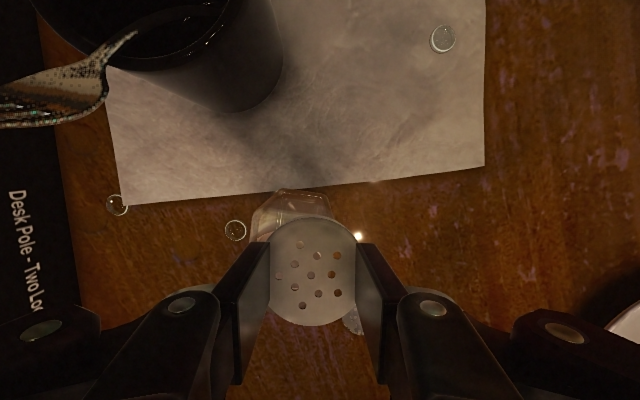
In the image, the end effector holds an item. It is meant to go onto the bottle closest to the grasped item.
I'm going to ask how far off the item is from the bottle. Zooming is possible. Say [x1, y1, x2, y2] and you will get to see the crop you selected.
[190, 160, 430, 400]
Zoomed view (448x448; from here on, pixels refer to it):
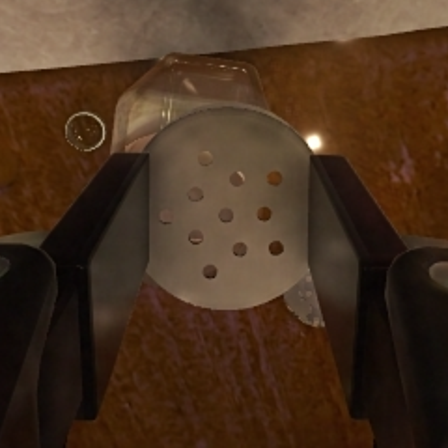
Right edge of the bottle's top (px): [262, 224]
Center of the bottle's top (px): [177, 212]
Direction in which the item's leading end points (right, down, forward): [-0.02, -0.05, 1.00]
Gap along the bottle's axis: 3 mm
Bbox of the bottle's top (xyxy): [91, 130, 262, 290]
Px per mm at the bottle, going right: 4.6
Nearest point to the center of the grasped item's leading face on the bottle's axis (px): [175, 219]

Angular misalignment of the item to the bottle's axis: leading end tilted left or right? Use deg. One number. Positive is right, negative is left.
+1

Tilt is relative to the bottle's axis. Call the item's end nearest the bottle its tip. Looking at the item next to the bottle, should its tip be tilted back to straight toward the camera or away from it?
Its tip should be tilted back toward the camera.

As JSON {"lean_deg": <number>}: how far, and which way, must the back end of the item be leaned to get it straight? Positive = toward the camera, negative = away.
{"lean_deg": -7}

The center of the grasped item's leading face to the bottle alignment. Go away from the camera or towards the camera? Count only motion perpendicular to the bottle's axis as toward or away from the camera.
Away
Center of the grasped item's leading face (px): [228, 196]
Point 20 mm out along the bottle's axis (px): [163, 265]
